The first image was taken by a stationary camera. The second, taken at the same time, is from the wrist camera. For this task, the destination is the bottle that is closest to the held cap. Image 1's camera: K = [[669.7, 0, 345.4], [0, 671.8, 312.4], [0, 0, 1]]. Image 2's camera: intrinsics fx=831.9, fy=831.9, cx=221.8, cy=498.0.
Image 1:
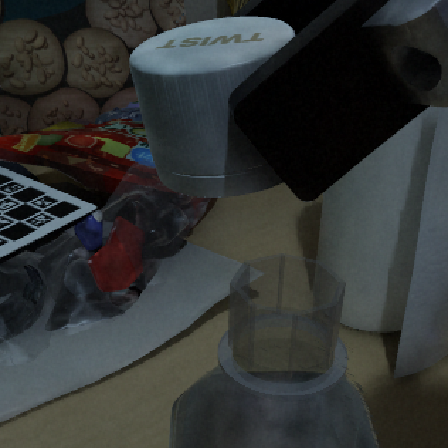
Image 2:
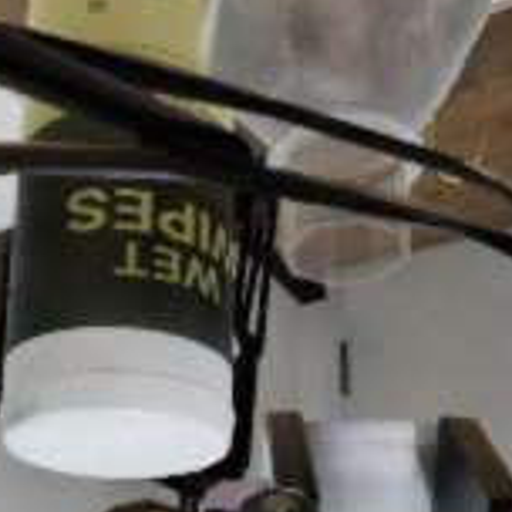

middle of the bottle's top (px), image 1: (288, 282)
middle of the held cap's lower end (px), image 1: (239, 156)
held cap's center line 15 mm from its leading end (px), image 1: (221, 79)
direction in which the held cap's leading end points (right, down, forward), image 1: [0.11, 0.77, 0.62]
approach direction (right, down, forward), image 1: [-0.12, 0.82, 0.56]
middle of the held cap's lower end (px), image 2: (358, 426)
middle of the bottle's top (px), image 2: (346, 254)
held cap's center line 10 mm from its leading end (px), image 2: (358, 474)
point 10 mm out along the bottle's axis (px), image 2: (347, 300)
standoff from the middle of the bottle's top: 32.3 mm
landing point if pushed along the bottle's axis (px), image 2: (355, 285)
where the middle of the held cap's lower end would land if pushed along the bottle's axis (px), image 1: (235, 295)

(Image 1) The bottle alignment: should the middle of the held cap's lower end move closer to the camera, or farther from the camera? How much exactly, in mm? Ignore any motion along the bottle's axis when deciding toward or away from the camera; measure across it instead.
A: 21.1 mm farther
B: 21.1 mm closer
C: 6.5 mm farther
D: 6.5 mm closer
C

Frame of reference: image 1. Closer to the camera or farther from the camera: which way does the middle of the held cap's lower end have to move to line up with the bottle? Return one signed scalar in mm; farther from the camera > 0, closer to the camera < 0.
6.5

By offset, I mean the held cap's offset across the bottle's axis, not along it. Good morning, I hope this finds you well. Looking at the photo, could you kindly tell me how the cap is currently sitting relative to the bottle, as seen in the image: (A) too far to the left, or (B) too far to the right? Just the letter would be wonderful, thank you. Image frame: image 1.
A

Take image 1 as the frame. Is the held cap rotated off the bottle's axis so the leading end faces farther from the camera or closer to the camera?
farther

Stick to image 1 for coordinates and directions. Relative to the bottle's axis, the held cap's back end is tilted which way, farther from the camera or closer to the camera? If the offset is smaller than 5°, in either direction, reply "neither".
neither

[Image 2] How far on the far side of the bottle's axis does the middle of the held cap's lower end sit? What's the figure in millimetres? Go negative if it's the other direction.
13.3

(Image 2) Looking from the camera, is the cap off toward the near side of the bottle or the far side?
Far side
